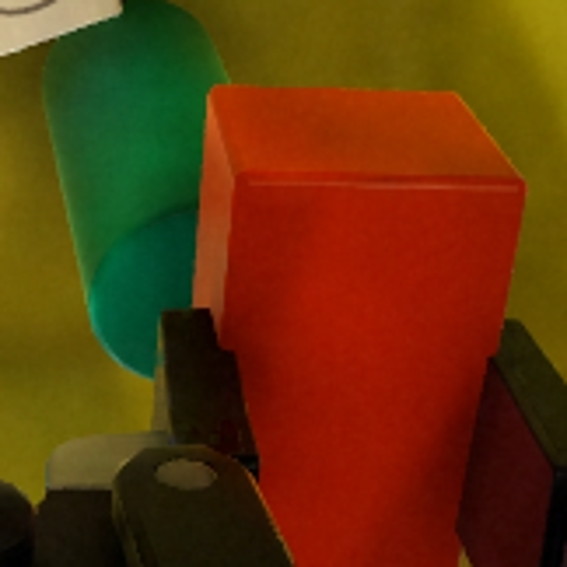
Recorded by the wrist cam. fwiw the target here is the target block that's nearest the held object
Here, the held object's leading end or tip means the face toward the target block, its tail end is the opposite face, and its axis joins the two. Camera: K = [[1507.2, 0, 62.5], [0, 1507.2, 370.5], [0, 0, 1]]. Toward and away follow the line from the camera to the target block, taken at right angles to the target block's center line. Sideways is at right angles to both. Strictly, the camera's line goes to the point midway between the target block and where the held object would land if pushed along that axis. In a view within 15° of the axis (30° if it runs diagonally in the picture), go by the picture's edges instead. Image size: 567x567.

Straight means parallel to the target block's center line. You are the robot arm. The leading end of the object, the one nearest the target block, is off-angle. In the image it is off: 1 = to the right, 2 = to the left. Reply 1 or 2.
1

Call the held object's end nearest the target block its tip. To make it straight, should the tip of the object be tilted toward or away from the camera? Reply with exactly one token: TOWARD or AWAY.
TOWARD

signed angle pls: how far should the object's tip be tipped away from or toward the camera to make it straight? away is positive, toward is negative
-11.6°

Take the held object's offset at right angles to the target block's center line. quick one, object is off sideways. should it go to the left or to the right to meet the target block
to the left
